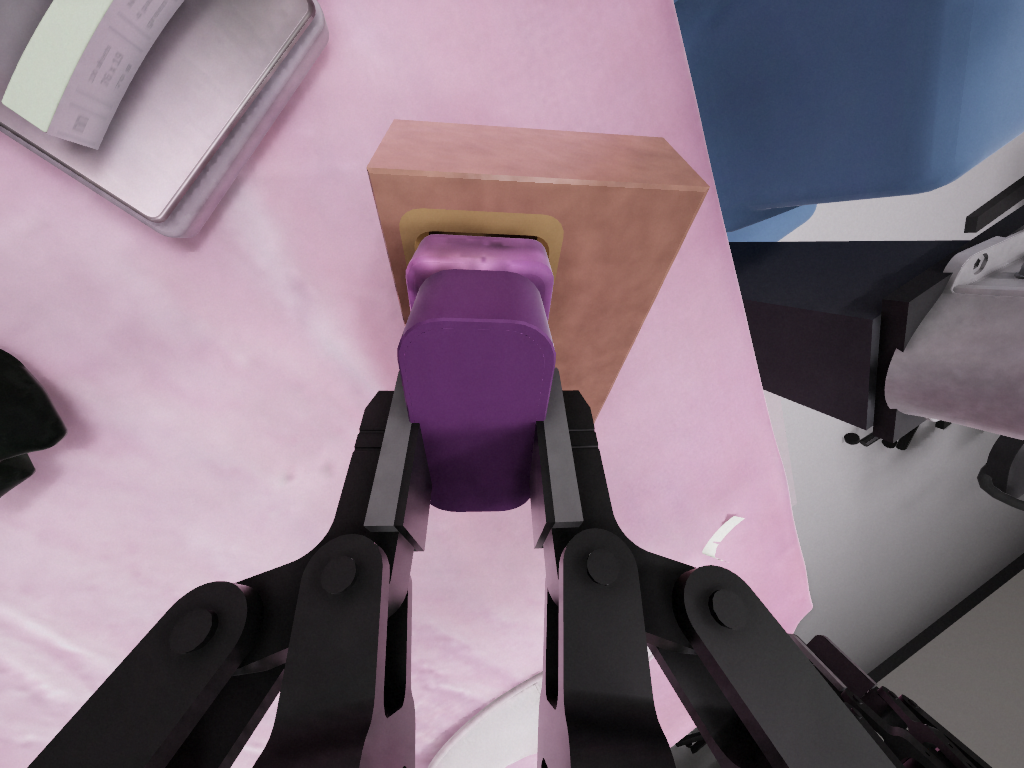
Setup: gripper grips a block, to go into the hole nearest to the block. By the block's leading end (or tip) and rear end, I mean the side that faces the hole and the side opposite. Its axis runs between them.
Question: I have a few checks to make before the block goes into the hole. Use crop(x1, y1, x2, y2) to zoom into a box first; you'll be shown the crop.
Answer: crop(240, 20, 750, 530)
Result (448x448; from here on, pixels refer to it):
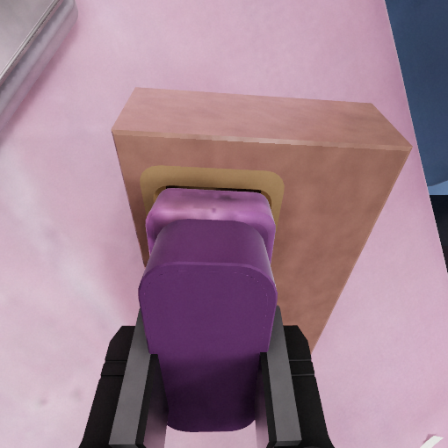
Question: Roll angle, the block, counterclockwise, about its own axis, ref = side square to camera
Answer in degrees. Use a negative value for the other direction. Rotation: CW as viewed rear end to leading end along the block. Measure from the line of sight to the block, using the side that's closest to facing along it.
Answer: 1
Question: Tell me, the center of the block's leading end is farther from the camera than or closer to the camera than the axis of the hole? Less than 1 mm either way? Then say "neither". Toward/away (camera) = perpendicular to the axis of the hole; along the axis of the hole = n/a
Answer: Closer
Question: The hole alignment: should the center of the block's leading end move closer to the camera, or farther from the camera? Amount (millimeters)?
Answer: Farther, 3.4 mm
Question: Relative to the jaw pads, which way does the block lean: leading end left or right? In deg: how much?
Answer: 0 deg
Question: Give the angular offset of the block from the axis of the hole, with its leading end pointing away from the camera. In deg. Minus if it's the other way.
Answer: 12
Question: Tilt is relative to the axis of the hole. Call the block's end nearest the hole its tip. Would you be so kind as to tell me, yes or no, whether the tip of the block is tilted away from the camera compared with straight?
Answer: Yes
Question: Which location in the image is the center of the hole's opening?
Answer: (213, 272)
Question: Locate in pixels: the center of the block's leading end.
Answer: (213, 282)
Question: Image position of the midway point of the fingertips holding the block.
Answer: (211, 342)
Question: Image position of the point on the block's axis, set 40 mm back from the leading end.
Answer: (211, 369)
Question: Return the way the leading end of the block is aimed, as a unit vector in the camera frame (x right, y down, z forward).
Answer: [-0.05, -0.64, 0.76]
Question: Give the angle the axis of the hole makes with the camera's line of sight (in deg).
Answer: 43 deg
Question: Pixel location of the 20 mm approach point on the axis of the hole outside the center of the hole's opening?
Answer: (212, 312)
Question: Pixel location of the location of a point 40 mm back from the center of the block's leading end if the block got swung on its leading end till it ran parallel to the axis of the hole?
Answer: (211, 387)
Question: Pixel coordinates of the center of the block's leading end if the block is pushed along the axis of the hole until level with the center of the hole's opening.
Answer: (213, 265)
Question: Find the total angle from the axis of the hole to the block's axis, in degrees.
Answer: 12 deg
